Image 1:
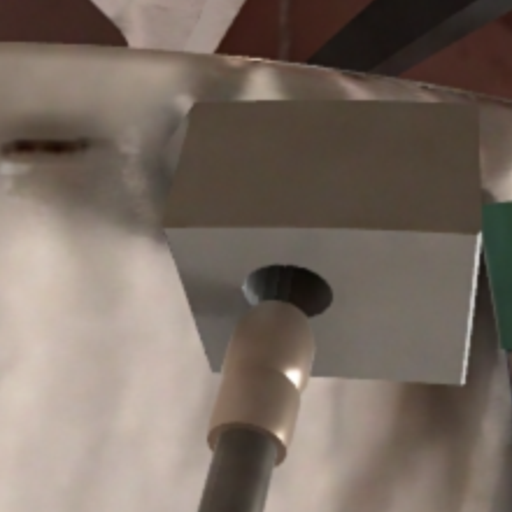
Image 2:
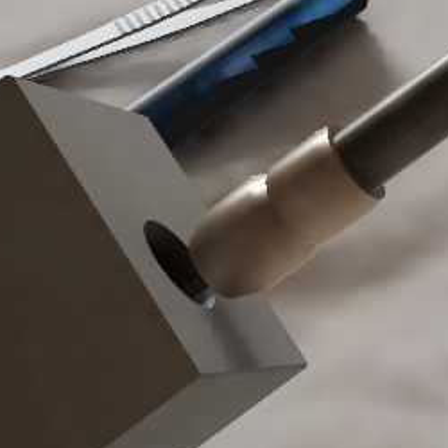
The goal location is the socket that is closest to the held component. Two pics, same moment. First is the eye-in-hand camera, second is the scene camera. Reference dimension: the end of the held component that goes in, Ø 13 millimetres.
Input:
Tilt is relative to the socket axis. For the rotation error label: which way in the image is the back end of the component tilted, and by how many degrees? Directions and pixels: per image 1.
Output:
Left, 4°
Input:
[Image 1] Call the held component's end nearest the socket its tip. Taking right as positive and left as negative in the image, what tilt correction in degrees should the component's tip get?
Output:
-4°
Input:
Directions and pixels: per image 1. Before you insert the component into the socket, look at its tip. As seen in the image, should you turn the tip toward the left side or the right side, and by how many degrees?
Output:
The left side, 4 degrees
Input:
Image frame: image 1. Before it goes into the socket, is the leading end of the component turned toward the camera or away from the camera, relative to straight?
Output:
away
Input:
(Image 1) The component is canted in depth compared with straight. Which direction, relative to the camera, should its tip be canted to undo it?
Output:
Toward the camera
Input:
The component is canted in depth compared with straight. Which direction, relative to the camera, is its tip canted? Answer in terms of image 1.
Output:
Away from the camera
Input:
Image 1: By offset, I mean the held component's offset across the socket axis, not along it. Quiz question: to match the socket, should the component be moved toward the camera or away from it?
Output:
Toward it
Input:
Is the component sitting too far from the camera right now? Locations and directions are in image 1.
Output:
Yes
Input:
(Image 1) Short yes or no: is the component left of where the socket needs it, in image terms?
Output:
Yes
